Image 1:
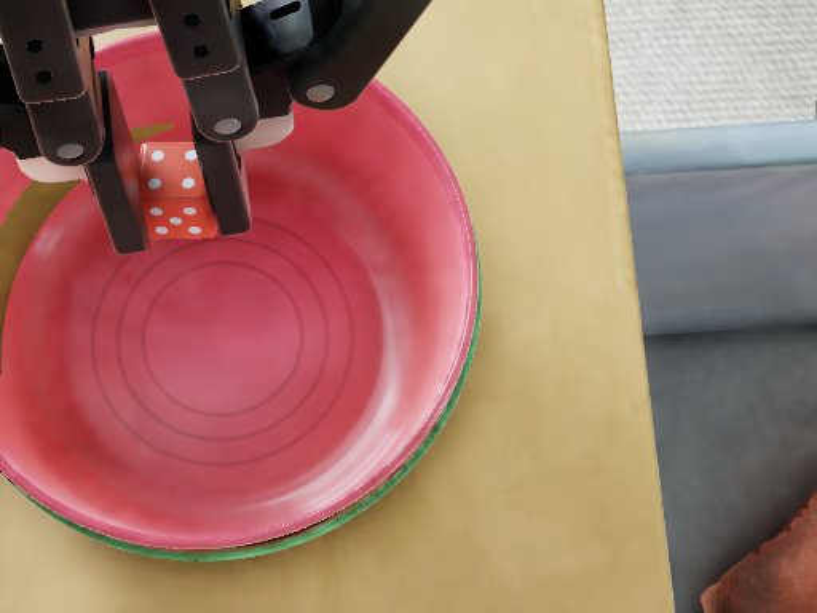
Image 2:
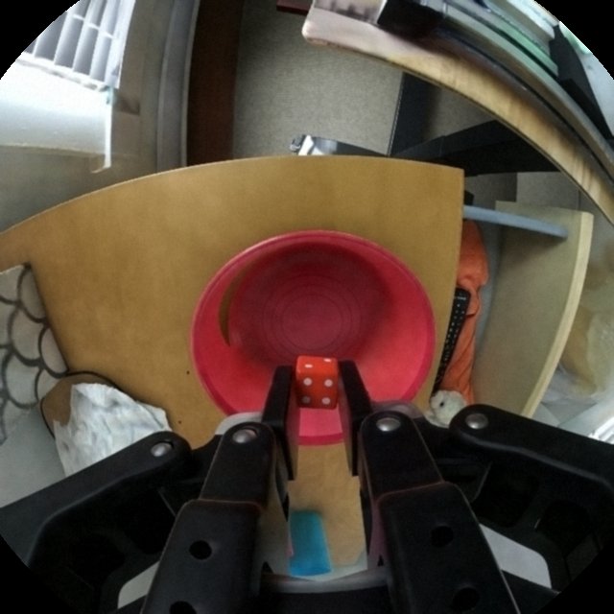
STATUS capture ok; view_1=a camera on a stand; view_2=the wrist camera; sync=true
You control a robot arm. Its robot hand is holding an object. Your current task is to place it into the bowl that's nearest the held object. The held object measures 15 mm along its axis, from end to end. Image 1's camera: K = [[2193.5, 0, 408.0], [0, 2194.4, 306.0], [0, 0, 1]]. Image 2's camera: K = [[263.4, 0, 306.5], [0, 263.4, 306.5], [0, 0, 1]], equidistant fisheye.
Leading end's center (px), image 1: (184,211)
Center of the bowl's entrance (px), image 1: (202,275)
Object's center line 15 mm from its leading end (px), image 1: (173,170)
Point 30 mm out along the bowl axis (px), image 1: (186,226)
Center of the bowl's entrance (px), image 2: (316,364)
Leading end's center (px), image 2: (316,373)
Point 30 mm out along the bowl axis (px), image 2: (321,409)
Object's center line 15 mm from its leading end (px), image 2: (317,391)
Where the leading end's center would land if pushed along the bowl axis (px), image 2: (313,350)
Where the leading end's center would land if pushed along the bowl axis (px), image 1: (194,240)

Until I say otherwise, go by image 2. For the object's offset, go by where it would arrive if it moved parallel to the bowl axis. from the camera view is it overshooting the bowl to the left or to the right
to the left

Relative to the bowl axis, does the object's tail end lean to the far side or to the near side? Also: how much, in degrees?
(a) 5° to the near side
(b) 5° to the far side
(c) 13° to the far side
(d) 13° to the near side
d

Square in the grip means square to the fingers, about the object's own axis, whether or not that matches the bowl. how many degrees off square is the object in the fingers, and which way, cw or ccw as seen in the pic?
10° cw

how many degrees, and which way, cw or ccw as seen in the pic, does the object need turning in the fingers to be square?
10° ccw

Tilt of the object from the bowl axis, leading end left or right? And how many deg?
Right, 1°

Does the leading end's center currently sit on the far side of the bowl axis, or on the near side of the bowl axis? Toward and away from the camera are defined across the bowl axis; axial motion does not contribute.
Near side

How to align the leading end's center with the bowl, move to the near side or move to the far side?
Far side
